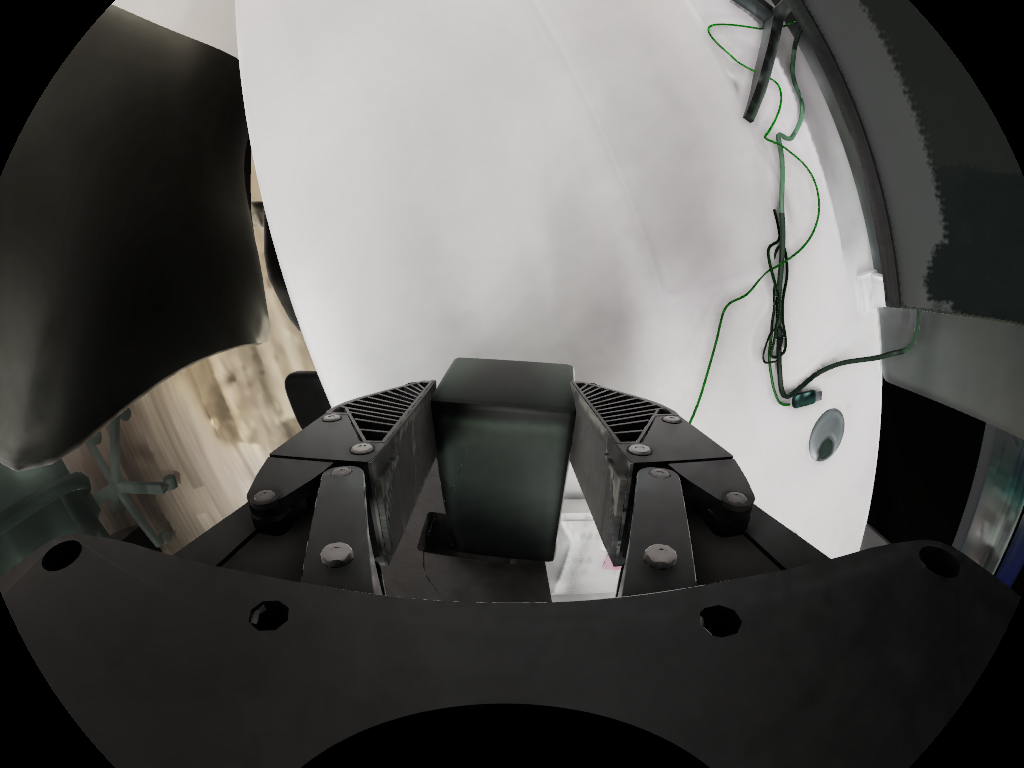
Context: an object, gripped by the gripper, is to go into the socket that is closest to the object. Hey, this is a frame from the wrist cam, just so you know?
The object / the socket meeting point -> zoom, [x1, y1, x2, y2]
[330, 280, 690, 640]
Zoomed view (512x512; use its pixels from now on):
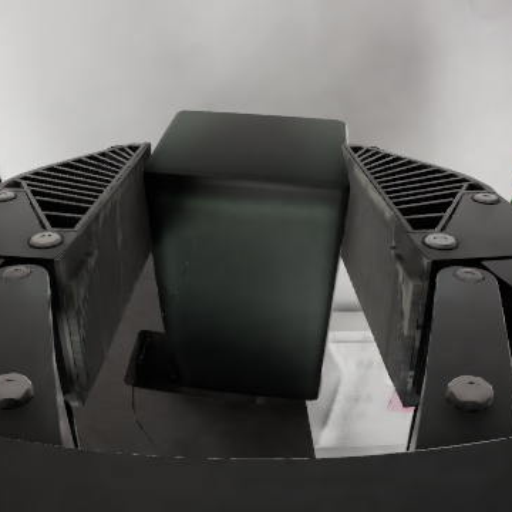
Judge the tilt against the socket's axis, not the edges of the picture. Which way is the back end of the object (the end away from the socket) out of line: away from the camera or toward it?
Toward it
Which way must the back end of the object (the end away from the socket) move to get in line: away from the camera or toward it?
Away from the camera
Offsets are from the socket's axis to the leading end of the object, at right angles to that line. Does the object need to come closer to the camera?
No.
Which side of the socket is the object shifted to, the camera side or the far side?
The camera side, 2.5 mm.
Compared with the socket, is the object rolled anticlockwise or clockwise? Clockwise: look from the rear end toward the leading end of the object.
clockwise
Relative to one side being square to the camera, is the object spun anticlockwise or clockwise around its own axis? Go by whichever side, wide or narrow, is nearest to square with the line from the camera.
clockwise
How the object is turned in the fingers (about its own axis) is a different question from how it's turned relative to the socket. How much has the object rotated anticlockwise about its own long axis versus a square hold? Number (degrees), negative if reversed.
-8
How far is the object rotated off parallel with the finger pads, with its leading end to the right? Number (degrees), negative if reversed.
0
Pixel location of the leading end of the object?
[252, 358]
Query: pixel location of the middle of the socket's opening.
[200, 365]
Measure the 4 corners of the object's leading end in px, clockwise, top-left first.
[195, 316], [321, 328], [317, 403], [176, 388]
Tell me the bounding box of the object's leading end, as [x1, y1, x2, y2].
[176, 316, 321, 403]
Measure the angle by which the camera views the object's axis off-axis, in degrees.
37
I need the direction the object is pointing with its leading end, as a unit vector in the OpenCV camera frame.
[-0.01, 0.86, 0.52]
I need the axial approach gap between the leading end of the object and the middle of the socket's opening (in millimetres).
9.4
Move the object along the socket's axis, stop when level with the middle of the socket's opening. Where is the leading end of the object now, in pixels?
[248, 378]
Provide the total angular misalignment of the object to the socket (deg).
20
